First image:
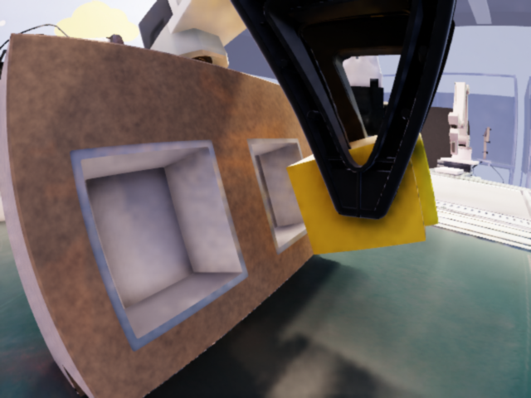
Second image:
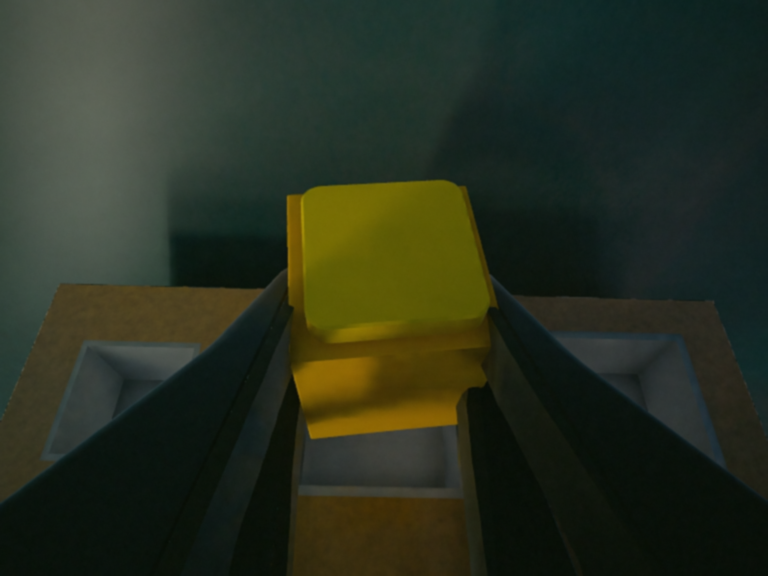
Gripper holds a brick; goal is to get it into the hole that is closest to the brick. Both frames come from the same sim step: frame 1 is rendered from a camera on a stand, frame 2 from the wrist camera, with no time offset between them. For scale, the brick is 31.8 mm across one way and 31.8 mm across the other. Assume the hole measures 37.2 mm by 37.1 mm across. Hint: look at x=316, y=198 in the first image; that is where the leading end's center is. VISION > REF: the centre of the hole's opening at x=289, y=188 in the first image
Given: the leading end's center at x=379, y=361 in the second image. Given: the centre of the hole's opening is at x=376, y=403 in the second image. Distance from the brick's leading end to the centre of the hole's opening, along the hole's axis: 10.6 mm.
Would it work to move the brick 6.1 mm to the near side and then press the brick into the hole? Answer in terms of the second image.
Not yet. Roll the brick 7° clockwise, as seen from its tail end. Then make that move, and guide it straight in.
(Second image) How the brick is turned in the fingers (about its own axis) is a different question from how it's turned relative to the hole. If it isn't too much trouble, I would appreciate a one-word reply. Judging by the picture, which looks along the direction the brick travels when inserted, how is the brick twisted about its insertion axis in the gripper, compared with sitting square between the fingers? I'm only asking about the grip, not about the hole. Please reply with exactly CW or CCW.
CCW
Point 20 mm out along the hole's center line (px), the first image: x=336, y=177
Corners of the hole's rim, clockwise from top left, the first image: x=251, y=144, x=297, y=142, x=317, y=220, x=278, y=248
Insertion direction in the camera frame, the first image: [-0.81, 0.18, 0.55]
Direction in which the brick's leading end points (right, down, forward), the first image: [-0.80, 0.18, 0.57]
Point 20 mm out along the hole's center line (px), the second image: x=377, y=369
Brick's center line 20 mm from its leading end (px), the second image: x=383, y=318
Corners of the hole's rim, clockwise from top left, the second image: x=304, y=331, x=450, y=335, x=459, y=488, x=288, y=484
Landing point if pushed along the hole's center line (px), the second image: x=378, y=379
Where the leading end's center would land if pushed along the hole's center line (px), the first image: x=292, y=202
